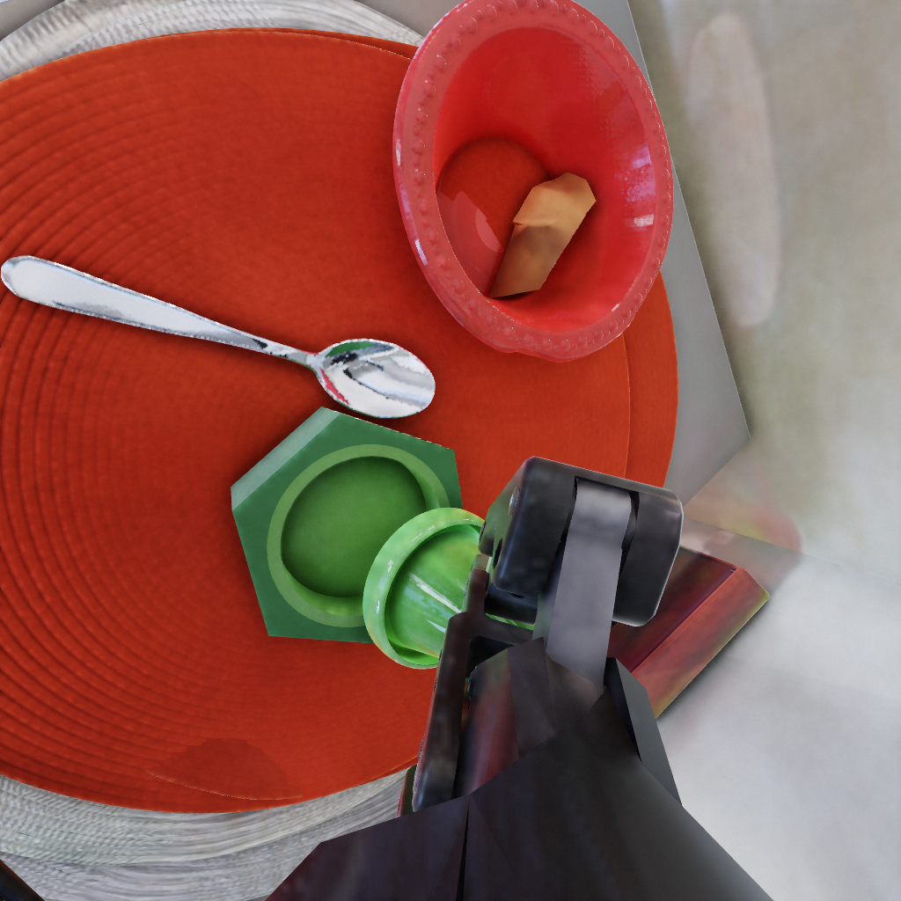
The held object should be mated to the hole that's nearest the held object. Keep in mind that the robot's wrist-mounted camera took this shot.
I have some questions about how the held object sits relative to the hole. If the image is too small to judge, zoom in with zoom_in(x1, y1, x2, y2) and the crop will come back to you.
zoom_in(240, 360, 680, 800)
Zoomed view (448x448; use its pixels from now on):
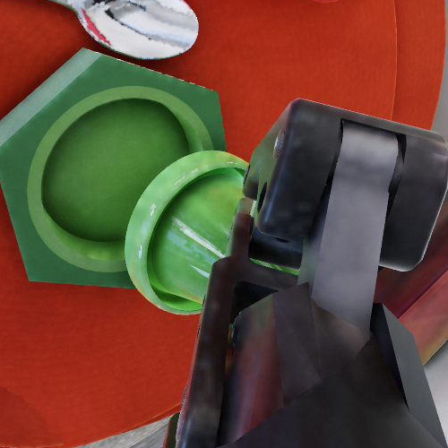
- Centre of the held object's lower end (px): (197, 226)
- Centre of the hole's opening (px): (129, 181)
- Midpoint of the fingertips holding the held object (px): (246, 260)
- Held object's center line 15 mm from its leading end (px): (217, 241)
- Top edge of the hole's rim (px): (126, 98)
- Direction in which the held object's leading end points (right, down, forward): [-0.57, -0.18, 0.80]
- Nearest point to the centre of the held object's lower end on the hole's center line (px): (137, 189)
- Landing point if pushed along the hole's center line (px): (187, 217)
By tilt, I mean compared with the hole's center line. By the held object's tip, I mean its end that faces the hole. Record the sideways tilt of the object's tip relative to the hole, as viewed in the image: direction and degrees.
Left, 9°
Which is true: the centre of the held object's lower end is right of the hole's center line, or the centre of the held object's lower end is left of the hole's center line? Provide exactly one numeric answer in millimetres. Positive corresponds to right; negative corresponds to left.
27
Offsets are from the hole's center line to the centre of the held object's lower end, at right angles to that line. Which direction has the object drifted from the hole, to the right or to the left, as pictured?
It has drifted to the right.
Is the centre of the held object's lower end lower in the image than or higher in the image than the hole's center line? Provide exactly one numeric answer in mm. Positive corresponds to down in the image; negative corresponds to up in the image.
22
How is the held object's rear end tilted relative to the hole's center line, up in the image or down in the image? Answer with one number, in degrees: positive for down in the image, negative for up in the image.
2
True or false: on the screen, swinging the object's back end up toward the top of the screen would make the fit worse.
False
